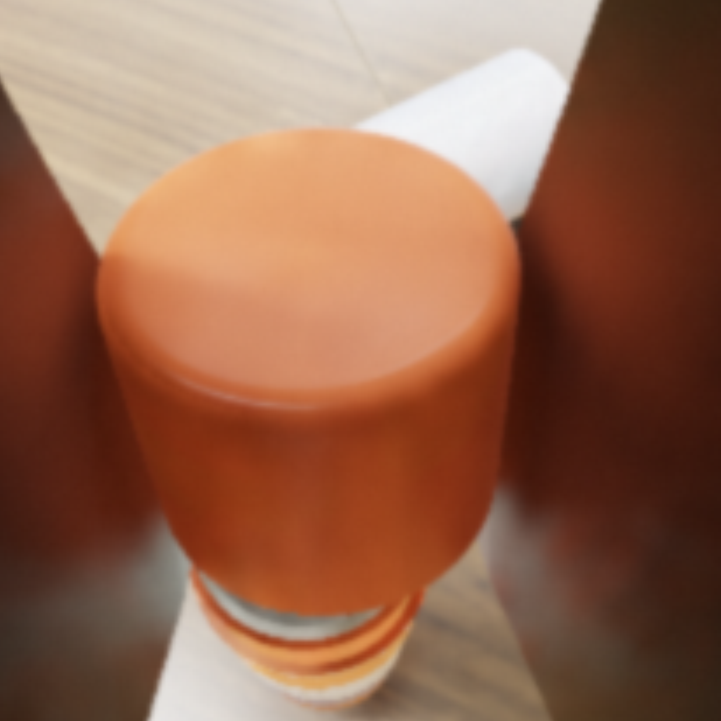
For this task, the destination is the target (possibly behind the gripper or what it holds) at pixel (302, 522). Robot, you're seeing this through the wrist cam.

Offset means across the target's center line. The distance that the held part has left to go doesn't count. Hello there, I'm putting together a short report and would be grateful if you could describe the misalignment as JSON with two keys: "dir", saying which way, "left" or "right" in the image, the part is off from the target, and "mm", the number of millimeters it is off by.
{"dir": "right", "mm": 2.8}
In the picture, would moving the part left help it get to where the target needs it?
Yes
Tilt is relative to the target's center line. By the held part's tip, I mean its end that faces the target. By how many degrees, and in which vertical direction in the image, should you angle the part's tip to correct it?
17° up
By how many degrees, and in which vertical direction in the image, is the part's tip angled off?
17° down
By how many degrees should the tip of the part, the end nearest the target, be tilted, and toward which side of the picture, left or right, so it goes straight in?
2° to the left
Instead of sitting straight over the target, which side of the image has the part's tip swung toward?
Right
